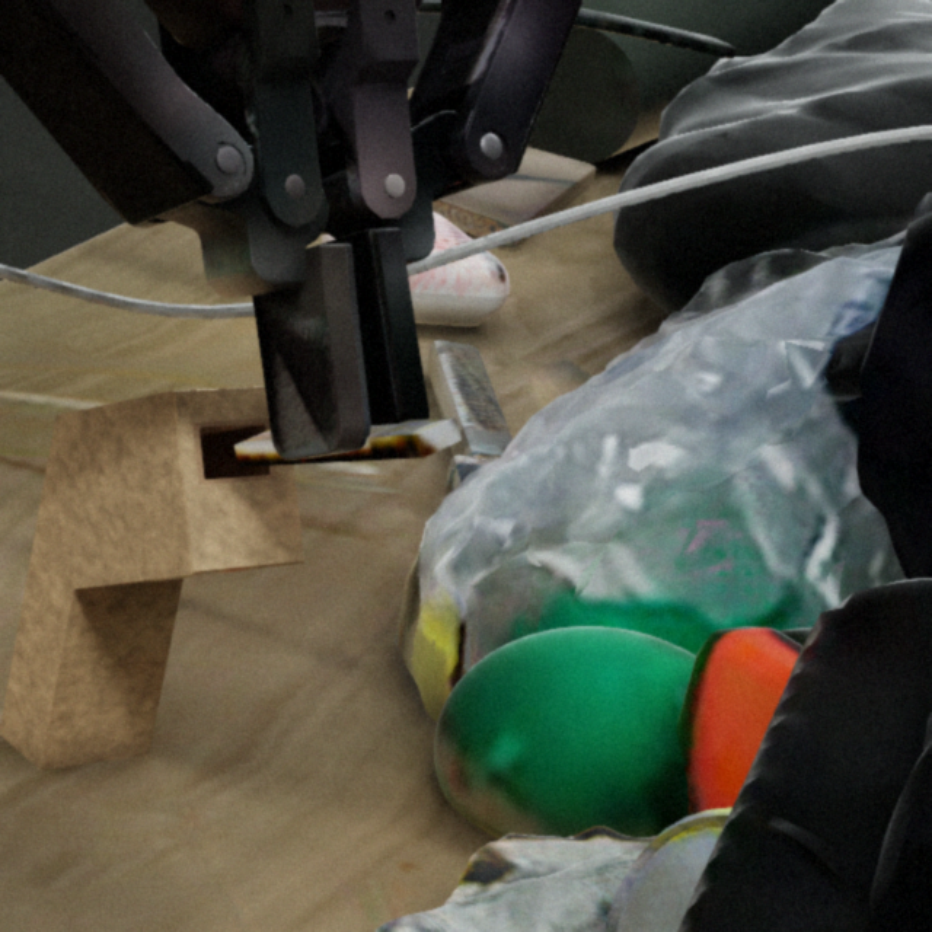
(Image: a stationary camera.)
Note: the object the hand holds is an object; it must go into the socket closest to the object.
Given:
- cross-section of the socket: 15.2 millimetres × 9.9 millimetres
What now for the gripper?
Tilt the object's rear end 4° up in the image, pivoting on its leading end. Turn it 16° clockwise, as seen from its rear end. Then slide it straight in.
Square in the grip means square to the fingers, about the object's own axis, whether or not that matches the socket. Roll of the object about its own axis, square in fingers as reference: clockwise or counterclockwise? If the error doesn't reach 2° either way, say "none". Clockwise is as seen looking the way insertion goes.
counterclockwise
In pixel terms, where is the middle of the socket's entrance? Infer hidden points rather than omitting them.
(235, 451)
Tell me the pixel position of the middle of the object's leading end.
(253, 448)
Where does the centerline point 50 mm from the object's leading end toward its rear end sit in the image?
(416, 437)
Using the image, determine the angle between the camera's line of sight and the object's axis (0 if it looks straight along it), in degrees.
35°
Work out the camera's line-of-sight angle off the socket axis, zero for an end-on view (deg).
36°
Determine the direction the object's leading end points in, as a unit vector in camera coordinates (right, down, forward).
[-0.62, 0.03, 0.78]
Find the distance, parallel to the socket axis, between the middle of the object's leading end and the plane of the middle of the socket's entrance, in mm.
5.7 mm
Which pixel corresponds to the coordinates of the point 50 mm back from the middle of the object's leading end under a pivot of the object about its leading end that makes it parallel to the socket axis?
(420, 418)
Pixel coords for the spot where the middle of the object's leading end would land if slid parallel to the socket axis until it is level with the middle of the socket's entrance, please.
(235, 451)
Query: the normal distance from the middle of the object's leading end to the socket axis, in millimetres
0.2 mm
